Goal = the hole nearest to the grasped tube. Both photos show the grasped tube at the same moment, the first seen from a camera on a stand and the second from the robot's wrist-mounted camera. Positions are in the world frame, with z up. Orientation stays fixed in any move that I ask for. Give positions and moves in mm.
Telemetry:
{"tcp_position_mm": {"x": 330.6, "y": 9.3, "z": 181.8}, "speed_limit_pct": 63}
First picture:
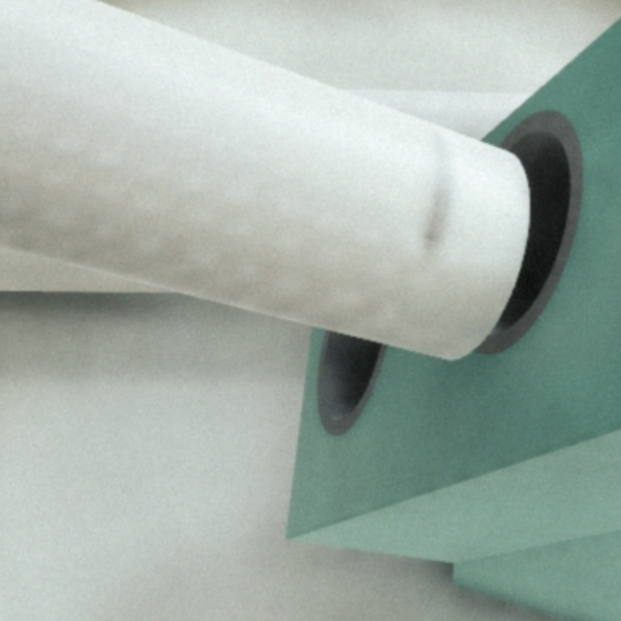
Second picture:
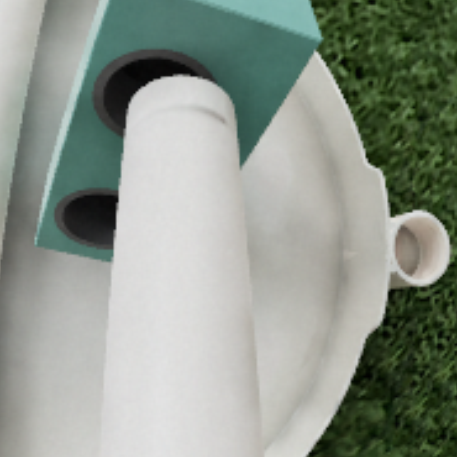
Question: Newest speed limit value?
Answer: 63%
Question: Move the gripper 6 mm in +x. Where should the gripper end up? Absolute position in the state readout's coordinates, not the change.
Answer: {"x": 336.6, "y": 9.3, "z": 181.8}
